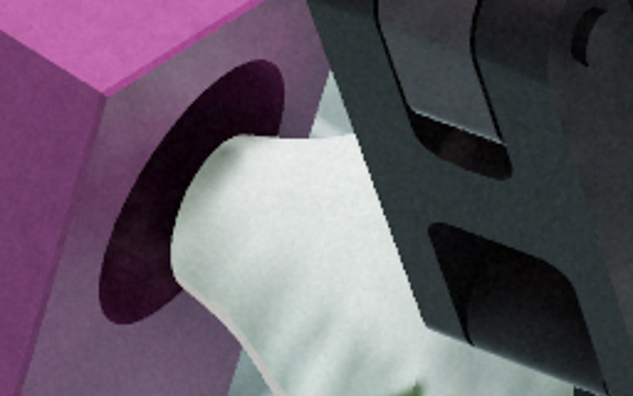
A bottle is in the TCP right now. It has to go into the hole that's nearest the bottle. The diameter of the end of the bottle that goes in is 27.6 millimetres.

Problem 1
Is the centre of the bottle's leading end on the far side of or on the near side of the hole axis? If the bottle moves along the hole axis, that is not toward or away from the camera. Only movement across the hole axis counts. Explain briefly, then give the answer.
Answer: Leading end at [211, 209], hole at [192, 193]
Gap along the axis ≈ 1.7 mm
Pushed straight in, it lands at [198, 201]
Its miss has a component of 9.8 px to the far side
Scale that way ≈ 3.44 px/mm
Offset = 9.8 / 3.44 = 2.8 mm
=> Far side

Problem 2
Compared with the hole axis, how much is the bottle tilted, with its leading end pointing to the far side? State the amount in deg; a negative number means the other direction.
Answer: 6

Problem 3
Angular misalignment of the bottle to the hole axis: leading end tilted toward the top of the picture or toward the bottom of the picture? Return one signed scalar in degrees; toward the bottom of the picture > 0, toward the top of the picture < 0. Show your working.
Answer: Leading end at [211, 209]
20 mm back along its center line: [374, 279]
If it were straight, that would be at [368, 307]
The difference has a component of 27.5 px toward the top of the picture
At about 9.86 px/mm, that's 27.5 / 9.86 = 2.8 mm
Its tail end leans asin(2.8 / 20) = 8° that way, so its leading end points toward the bottom of the picture
=> 8
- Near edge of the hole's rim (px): [145, 163]
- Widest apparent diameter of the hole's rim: 305 px
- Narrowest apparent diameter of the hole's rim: 108 px
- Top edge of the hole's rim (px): [273, 63]
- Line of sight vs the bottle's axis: 64°
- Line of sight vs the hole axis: 69°
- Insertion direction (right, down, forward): [-0.78, -0.50, 0.38]
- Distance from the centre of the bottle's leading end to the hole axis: 2.9 mm
